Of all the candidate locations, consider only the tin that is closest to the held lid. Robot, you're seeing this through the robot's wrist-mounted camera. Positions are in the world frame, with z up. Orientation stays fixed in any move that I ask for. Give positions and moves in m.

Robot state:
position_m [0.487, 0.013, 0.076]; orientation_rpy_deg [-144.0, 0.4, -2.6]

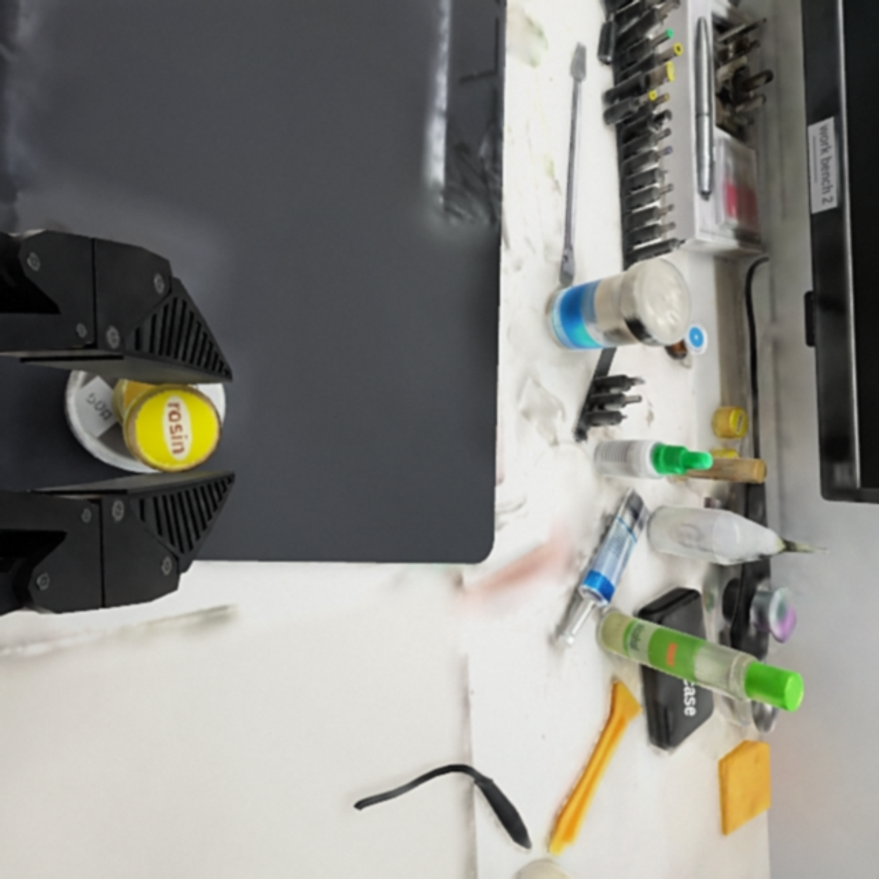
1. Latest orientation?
[-144.0, 0.4, -2.6]

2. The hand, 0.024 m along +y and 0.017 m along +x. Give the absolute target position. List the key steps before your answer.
Now at [0.487, 0.013, 0.076]
Move by [0.017, 0.024, 0.000]
x: 0.487 + 0.017 = 0.504
y: 0.013 + 0.024 = 0.037
z: 0.076 + 0.000 = 0.076
So: [0.504, 0.037, 0.076]
